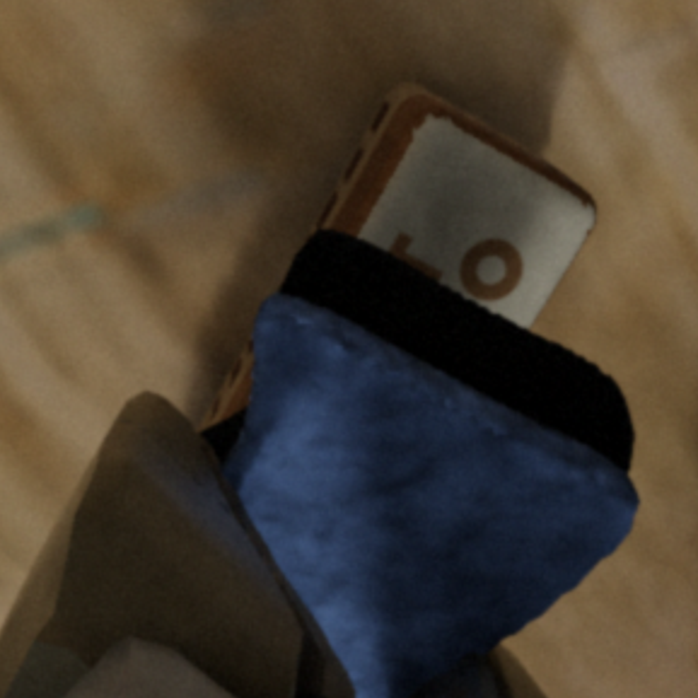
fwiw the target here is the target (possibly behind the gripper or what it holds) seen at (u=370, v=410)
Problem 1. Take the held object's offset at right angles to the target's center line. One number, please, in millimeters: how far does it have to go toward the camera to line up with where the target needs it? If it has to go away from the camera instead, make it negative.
-6.3 mm
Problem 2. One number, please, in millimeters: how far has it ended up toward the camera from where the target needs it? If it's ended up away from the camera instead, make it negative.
+6.3 mm
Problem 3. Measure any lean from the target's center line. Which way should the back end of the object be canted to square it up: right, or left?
It should be canted right.
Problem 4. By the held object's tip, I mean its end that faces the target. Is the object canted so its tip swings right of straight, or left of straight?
Right
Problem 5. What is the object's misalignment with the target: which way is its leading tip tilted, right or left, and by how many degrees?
Right, 16 degrees
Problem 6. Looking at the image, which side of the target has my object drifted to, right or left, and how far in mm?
Left, 8.1 mm
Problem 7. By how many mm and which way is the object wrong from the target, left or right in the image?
8.1 mm left
